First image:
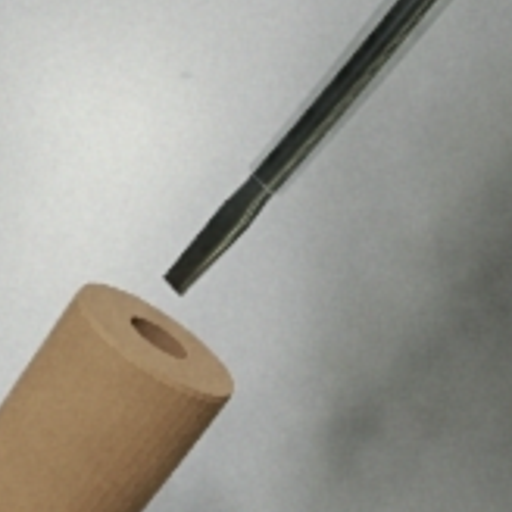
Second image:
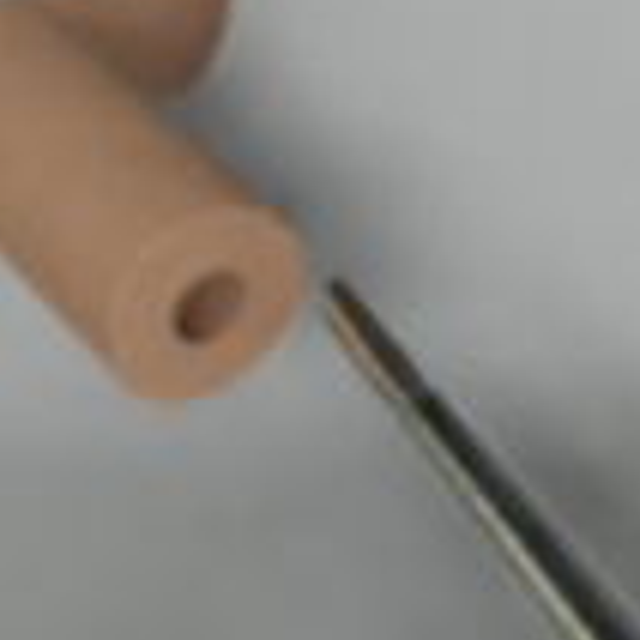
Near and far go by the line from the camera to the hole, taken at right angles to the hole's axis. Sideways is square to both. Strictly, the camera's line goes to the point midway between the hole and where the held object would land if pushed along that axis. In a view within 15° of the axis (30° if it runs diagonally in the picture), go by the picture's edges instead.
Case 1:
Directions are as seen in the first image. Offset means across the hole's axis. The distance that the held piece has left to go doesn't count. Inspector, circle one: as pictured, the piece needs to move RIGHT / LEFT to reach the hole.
Right

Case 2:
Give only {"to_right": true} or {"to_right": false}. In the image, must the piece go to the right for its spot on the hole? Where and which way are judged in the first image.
{"to_right": true}

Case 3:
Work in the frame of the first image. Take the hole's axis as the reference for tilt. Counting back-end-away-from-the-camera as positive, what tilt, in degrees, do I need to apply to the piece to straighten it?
2 degrees

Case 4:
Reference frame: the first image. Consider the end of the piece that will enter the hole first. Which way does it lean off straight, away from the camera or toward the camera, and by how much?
Away from the camera, 2°

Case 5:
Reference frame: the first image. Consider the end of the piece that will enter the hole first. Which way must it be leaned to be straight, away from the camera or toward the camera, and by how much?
Toward the camera, 2°

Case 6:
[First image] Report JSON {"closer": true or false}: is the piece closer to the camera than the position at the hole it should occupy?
{"closer": false}

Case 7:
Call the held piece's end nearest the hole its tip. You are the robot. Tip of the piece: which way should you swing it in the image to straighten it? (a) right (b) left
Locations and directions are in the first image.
a
